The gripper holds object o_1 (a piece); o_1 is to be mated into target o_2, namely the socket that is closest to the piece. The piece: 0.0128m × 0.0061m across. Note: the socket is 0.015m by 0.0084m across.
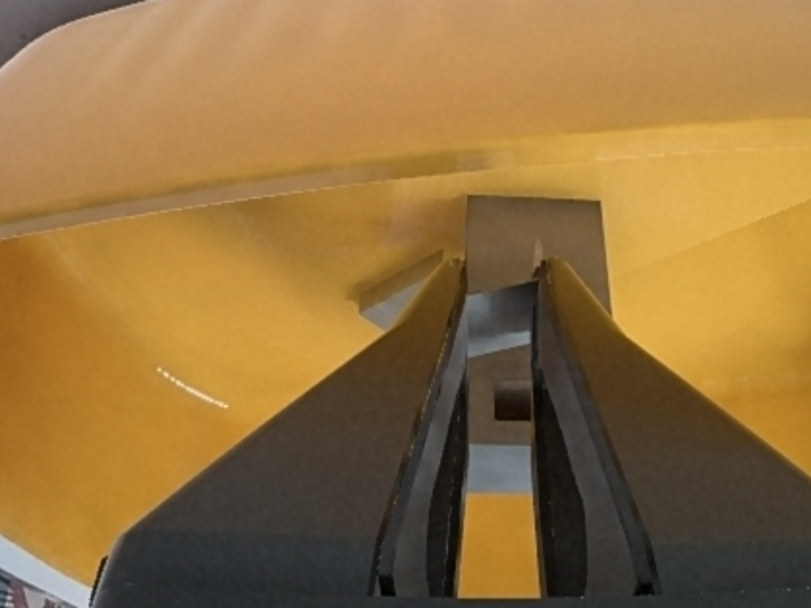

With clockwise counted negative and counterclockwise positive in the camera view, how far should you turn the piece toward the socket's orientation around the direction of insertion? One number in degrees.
-15°

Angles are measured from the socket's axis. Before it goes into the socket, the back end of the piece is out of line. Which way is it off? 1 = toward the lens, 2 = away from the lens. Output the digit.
1

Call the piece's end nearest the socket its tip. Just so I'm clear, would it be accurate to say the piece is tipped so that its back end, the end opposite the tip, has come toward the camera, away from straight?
Yes

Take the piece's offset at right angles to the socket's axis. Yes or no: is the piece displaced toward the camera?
No

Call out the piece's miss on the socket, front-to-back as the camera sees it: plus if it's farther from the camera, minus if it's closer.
+3.5 mm

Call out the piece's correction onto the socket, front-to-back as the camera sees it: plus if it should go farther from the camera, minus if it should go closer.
-3.5 mm

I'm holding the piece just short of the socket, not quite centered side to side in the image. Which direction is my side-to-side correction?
Rightward.
